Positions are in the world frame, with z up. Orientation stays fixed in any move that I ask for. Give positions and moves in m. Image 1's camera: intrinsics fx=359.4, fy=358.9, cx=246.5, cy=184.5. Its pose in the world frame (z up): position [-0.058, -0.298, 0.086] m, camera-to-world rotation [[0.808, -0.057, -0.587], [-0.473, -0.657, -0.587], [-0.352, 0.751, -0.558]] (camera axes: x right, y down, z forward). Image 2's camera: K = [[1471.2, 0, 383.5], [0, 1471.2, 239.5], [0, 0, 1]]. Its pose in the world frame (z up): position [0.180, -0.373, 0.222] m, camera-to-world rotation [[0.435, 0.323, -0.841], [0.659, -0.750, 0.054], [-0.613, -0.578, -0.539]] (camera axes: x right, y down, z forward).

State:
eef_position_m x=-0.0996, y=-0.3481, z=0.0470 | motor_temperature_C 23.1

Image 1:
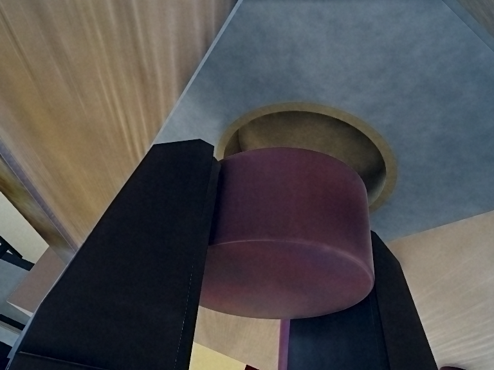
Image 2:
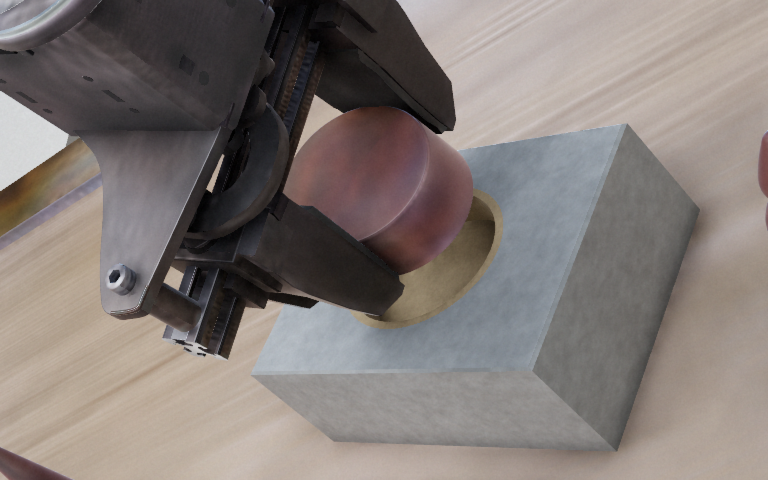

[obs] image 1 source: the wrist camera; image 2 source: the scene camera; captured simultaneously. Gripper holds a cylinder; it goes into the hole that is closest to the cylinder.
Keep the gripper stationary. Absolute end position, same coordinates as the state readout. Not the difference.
x=-0.0996, y=-0.3481, z=0.0470

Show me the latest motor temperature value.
23.1 C

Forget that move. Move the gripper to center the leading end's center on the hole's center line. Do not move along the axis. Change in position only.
x=0.0000, y=-0.0045, z=0.0000
